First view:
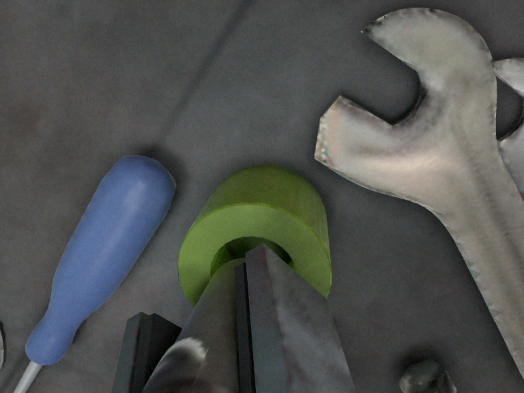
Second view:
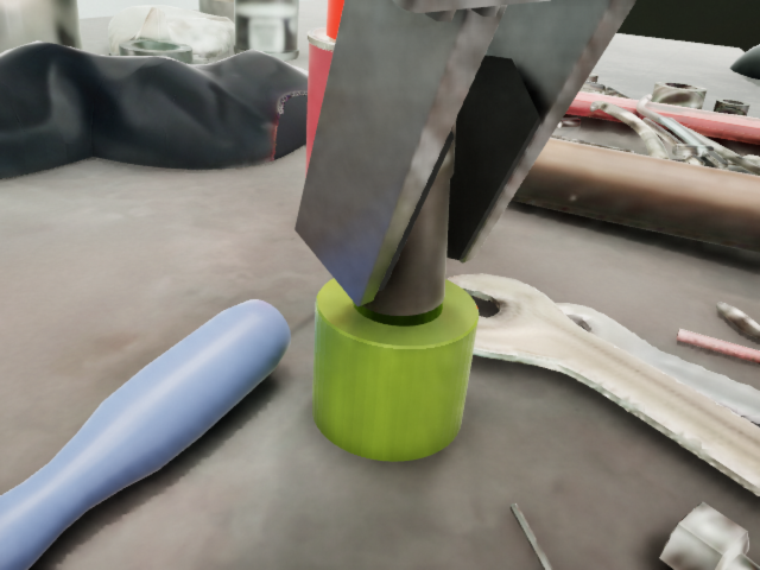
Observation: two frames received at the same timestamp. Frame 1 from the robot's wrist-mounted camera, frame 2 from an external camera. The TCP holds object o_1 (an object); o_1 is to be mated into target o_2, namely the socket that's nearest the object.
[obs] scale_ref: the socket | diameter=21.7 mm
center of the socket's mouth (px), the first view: (252, 275)
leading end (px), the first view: (250, 295)
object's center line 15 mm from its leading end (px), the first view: (235, 334)
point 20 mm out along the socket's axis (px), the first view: (240, 328)
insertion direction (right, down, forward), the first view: [0.11, -0.35, 0.93]
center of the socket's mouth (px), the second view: (397, 302)
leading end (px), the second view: (400, 294)
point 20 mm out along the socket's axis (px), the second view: (405, 224)
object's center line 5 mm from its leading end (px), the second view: (400, 274)
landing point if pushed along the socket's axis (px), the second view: (398, 309)
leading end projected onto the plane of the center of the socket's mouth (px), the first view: (252, 286)
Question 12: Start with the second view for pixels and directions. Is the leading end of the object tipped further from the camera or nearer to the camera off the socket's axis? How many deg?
nearer, 1°
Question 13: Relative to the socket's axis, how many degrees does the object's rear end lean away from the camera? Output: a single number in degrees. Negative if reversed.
1
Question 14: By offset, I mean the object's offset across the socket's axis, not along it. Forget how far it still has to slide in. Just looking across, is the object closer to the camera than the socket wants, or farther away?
closer
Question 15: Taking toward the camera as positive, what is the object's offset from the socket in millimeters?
3.2 mm
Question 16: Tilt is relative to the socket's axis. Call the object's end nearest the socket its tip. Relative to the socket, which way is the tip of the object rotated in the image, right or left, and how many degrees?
Right, 4 degrees
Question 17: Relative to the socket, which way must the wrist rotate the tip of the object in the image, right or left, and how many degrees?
Left, 4 degrees
